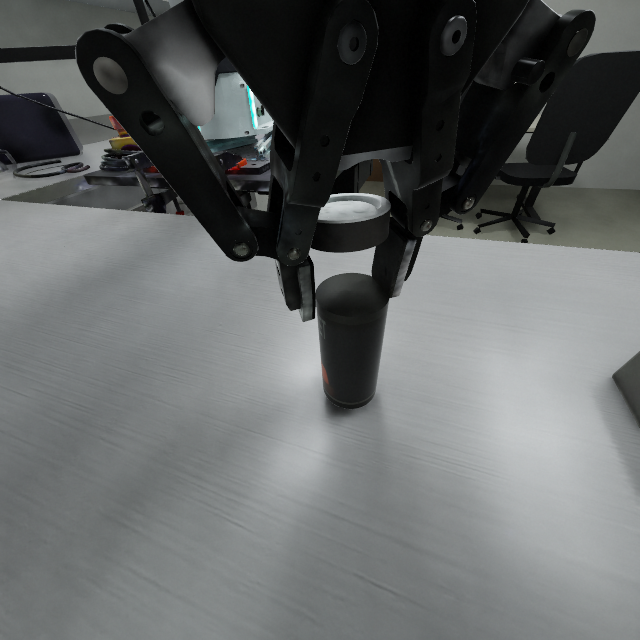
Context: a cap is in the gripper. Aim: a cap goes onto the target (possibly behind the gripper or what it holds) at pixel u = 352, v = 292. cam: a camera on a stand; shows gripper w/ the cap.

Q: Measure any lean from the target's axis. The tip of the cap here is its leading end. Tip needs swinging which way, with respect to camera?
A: Away from the camera.

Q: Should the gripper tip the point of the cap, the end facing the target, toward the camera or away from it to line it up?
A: Away from it

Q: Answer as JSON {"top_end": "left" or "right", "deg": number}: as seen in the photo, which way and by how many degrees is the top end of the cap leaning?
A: {"top_end": "left", "deg": 1.8}

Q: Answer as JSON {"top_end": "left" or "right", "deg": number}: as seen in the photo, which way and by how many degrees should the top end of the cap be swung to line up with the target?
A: {"top_end": "right", "deg": 1.8}

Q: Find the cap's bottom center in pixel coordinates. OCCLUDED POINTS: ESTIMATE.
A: (344, 234)

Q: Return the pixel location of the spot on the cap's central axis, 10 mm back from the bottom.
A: (343, 212)

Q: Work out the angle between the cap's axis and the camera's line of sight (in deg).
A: 68.8

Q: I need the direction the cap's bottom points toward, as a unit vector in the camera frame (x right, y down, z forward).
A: [0.08, 0.78, 0.63]

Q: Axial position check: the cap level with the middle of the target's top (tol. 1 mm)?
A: no

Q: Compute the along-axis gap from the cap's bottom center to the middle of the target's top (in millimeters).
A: 33.1

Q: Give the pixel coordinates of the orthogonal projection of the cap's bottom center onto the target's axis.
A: (353, 235)

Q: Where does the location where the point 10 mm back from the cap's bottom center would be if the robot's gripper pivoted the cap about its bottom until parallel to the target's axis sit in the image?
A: (344, 212)

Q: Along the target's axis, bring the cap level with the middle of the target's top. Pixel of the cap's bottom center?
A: (343, 291)

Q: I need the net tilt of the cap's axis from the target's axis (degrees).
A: 3.7

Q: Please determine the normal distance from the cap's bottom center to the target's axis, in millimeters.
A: 4.7
